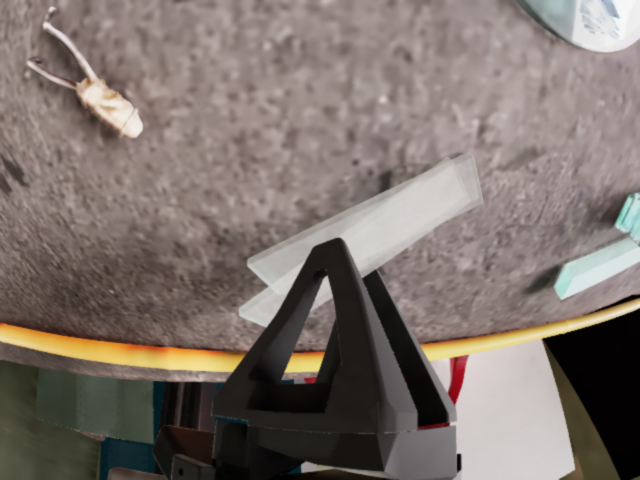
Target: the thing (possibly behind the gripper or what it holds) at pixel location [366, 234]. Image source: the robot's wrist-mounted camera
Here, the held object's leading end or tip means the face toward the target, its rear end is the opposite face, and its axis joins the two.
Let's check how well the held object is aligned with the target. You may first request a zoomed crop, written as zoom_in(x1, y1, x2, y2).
zoom_in(220, 10, 610, 400)
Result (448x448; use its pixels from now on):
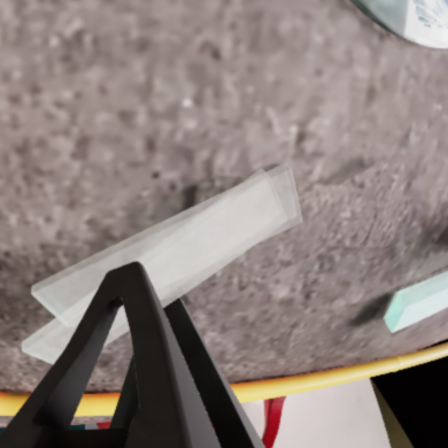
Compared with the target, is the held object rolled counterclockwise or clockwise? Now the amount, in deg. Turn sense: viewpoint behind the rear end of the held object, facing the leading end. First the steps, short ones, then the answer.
Across its leading end, its midline runs from x=43, y=352 to x=272, y=192
Matched to the target, that would run from x=29, y=345 to x=277, y=207
So it's rolled about 9° counterclockwise
Answer: counterclockwise, 9°
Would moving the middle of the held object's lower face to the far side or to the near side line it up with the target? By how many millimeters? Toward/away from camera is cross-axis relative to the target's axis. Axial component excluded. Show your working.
Leading end at x=148, y=281, target at x=168, y=257
Gap along the axis ≈ 7.8 mm
Pushed straight on, it lands at x=145, y=267
Its miss has a component of 3.4 px to the far side
Scale that way ≈ 1.79 px/mm
Offset = 3.4 / 1.79 = 1.9 mm
Answer: near side, 1.9 mm
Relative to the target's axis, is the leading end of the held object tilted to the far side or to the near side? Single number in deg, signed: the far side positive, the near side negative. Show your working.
Leading end at x=148, y=281
10 mm back along its center line: x=156, y=299
If it were straight, that would be at x=152, y=299
The difference has a component of 1.2 px to the far side
At about 1.75 px/mm, that's 1.2 / 1.75 = 0.7 mm
Its rear end leans asin(0.7 / 10) = 4° that way, so its leading end points to the near side
Answer: -4
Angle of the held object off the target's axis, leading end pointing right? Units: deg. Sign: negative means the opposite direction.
-8
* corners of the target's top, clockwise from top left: x=29, y=293, x=292, y=167, x=303, y=222, x=68, y=329
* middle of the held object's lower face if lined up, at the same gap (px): x=172, y=271
